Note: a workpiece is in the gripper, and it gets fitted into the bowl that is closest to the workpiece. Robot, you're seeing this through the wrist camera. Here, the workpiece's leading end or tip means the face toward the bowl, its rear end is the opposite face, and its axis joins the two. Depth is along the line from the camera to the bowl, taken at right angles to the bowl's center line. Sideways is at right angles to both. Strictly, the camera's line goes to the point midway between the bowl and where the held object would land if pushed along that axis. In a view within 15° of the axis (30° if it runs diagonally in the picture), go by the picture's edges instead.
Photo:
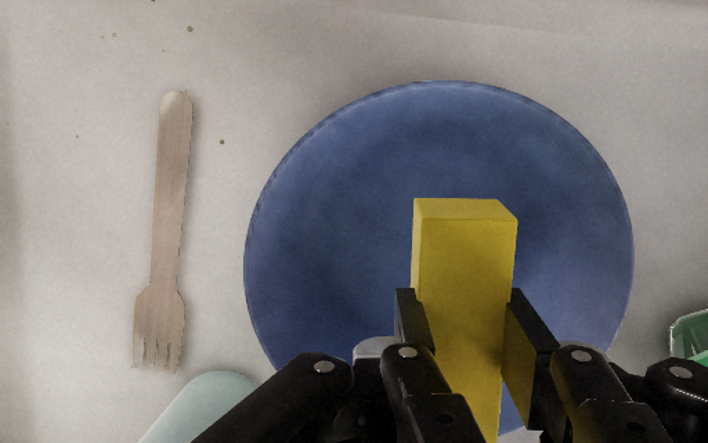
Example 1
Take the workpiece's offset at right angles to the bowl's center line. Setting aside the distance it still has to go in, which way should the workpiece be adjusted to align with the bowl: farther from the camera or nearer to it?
Farther
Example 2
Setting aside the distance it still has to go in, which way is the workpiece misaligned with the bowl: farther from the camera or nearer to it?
Nearer
